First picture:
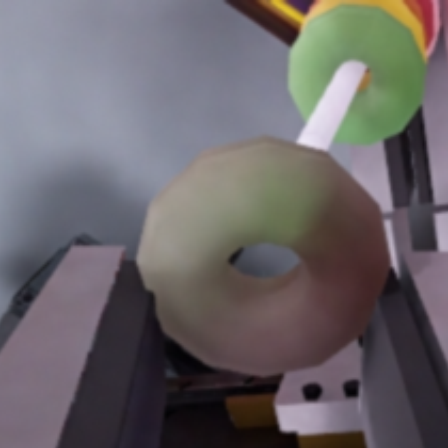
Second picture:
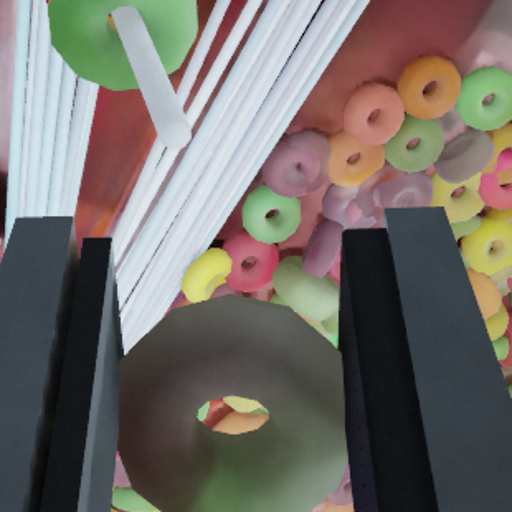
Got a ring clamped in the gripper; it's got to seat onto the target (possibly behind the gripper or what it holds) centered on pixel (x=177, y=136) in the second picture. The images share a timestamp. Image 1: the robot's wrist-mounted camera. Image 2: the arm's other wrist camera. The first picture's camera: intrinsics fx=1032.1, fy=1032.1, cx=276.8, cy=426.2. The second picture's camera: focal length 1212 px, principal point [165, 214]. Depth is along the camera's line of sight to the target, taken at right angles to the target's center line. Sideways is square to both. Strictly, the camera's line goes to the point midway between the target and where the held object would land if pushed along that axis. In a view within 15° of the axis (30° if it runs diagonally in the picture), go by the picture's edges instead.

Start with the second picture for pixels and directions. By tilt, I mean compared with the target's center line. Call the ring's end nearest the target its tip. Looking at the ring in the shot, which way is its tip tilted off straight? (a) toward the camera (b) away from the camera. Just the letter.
b
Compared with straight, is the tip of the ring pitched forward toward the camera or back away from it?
The tip is pitched back away from the camera.
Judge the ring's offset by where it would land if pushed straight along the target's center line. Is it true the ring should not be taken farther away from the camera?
Yes
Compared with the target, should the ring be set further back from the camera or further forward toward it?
Further forward
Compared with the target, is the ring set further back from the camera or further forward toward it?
Further back
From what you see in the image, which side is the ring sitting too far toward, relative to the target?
The left
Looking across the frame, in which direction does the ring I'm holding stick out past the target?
To the left.
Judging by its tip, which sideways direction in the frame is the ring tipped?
Right
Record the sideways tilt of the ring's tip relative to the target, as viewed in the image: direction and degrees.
Right, 10°
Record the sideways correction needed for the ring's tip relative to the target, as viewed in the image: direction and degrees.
Left, 10°
